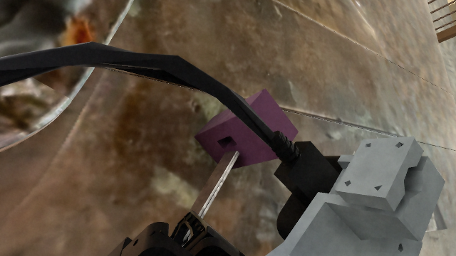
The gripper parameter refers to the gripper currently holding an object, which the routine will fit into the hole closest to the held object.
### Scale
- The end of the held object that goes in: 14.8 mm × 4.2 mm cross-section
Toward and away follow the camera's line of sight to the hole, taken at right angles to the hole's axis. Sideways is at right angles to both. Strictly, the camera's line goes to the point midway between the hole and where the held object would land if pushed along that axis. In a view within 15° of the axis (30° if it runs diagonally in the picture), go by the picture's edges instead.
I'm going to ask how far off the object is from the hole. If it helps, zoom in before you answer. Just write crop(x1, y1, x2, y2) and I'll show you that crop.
crop(180, 120, 280, 220)
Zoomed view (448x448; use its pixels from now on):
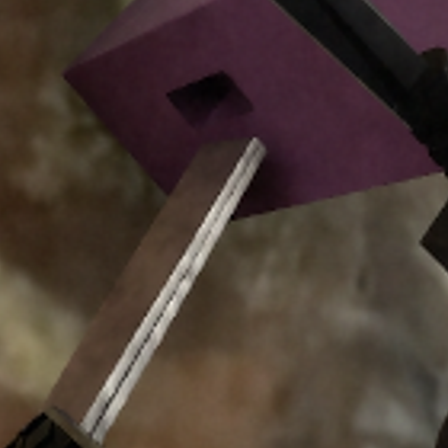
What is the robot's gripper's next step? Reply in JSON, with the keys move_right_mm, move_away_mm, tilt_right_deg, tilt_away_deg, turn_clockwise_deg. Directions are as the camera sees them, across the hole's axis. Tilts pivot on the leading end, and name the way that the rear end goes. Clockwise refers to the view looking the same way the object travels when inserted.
{"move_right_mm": -8.8, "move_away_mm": -2.7, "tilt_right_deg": -7, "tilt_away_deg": -1, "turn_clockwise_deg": -10}
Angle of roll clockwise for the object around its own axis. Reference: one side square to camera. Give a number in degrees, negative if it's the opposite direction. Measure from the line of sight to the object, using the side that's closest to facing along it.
33
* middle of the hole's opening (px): [209, 101]
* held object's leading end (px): [234, 146]
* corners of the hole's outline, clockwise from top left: [163, 94], [224, 69], [257, 109], [195, 131]
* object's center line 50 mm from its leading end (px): [98, 377]
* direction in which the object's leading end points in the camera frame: [0.45, -0.69, 0.57]
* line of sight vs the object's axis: 59°
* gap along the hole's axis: 2.1 mm
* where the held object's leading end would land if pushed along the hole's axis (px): [240, 138]
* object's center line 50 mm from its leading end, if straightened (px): [67, 352]
